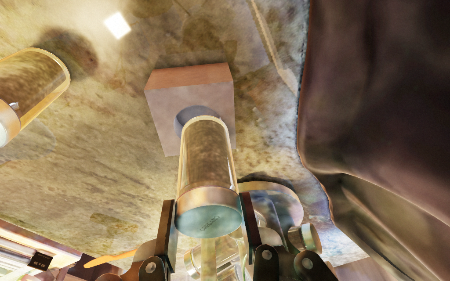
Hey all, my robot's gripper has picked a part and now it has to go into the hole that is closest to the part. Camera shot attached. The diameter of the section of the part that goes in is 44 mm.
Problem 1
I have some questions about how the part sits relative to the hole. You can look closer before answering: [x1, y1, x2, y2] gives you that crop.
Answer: [110, 60, 280, 230]
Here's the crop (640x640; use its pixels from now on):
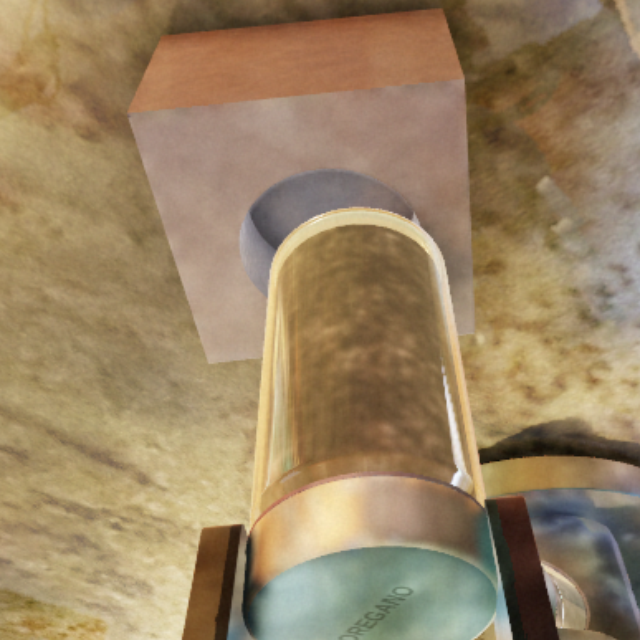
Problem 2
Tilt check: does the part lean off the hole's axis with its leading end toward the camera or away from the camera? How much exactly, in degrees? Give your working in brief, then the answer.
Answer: Leading end at (358, 273)
50 mm back along its center line: (365, 425)
If it were straight, that would be at (364, 417)
The difference has a component of 8.5 px away from the camera
At about 3.35 px/mm, that's 8.5 / 3.35 = 2.5 mm
Its rear end leans asin(2.5 / 50) = 3° that way, so its leading end points toward the camera
So: Toward, 3°
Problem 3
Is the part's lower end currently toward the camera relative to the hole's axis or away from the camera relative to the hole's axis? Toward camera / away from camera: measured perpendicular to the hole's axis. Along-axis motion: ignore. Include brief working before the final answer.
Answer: Leading end at (358, 273), hole at (332, 249)
Gap along the axis ≈ 4.2 mm
Pushed straight in, it lands at (358, 264)
Its miss has a component of 15.3 px away from the camera
Scale that way ≈ 3.2 px/mm
Offset = 15.3 / 3.2 = 4.8 mm
So: Away
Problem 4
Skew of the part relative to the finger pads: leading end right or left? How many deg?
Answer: 0°
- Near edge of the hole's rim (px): (329, 168)
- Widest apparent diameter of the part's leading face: 169 px
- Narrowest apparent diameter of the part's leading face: 130 px
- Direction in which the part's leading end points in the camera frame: [-0.10, -0.66, 0.75]
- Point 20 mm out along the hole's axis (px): (332, 297)
